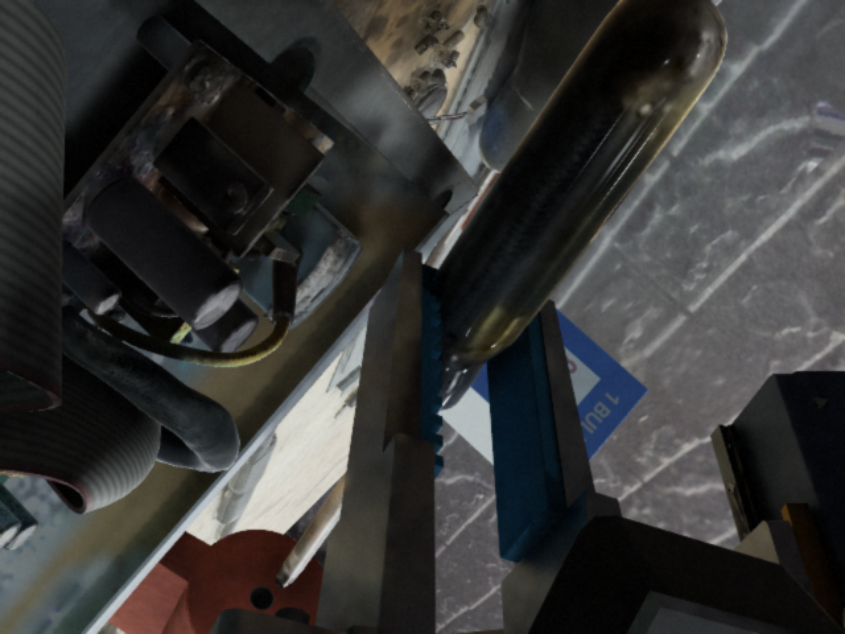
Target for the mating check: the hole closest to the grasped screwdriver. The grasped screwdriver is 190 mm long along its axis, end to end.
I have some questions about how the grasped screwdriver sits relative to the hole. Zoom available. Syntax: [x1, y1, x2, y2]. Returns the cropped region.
[200, 494, 340, 634]
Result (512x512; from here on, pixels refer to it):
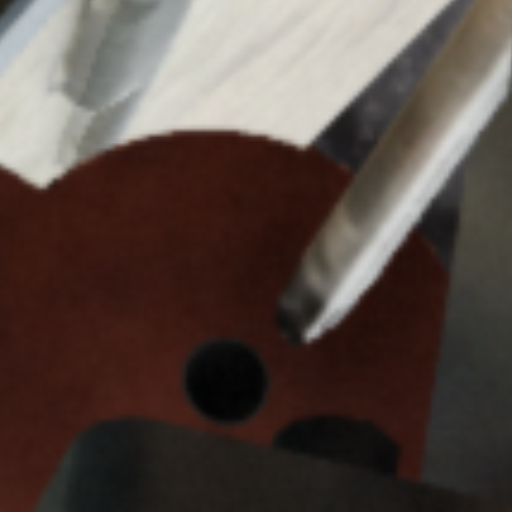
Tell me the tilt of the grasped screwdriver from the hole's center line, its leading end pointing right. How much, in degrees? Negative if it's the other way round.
-2
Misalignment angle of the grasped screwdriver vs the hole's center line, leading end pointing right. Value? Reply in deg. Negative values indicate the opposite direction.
-2
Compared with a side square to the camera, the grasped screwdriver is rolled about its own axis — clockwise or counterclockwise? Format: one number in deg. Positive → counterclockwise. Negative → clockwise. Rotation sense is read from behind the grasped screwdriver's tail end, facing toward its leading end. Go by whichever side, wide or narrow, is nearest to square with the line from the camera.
-22
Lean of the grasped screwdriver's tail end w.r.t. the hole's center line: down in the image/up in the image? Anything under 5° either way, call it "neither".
neither
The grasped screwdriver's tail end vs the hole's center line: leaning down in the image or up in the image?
Up
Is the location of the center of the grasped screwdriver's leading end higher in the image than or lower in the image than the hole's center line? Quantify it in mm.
Higher, 2.9 mm
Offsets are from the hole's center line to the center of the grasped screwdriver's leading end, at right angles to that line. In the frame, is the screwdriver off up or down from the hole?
up
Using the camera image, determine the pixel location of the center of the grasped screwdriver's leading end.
(290, 336)
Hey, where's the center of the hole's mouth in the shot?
(226, 381)
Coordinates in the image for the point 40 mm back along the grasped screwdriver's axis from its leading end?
(465, 87)
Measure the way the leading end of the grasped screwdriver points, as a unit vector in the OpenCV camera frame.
[-0.40, 0.61, 0.68]
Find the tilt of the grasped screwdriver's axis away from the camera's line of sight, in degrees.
29°
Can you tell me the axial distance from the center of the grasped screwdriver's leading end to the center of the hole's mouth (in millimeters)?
3.0 mm
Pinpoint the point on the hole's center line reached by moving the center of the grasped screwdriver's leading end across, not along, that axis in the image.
(235, 367)
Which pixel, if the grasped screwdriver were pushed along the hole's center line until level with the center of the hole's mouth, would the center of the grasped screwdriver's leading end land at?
(280, 351)
